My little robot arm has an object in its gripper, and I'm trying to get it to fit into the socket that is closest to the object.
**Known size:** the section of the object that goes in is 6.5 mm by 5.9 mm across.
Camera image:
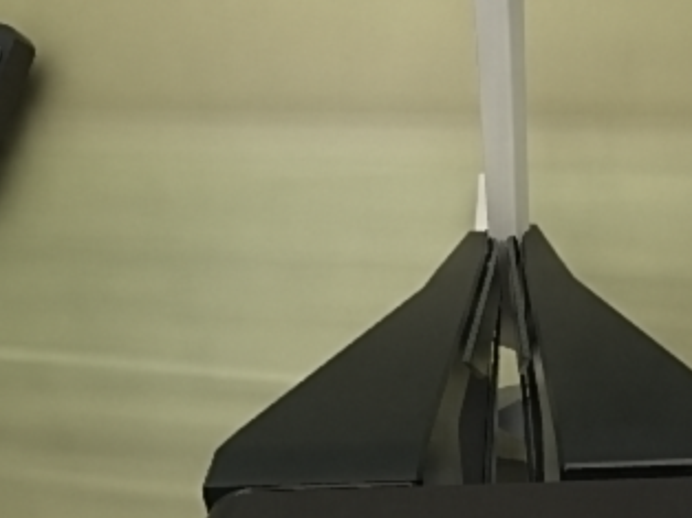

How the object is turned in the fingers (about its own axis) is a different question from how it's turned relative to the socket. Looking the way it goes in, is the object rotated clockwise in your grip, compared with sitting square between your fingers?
Yes
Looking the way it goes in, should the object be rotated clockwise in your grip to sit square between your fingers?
No
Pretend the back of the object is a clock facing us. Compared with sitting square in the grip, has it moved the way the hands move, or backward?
It has moved the way the hands move, 28.2°.
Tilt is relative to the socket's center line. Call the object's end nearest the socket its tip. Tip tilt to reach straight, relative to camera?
13.5° toward the camera.
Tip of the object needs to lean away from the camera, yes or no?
No
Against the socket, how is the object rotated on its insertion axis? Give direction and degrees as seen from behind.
Anticlockwise 19.2°
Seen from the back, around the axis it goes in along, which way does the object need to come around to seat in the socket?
Clockwise
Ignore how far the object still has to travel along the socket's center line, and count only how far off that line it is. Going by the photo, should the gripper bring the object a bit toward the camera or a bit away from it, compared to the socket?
A bit toward the camera, 10.8 mm.
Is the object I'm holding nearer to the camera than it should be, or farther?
It's farther than it should be.
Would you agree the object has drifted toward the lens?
No
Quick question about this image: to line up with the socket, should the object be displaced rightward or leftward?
It should be displaced rightward.
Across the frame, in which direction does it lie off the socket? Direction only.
left
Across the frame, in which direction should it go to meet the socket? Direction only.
right
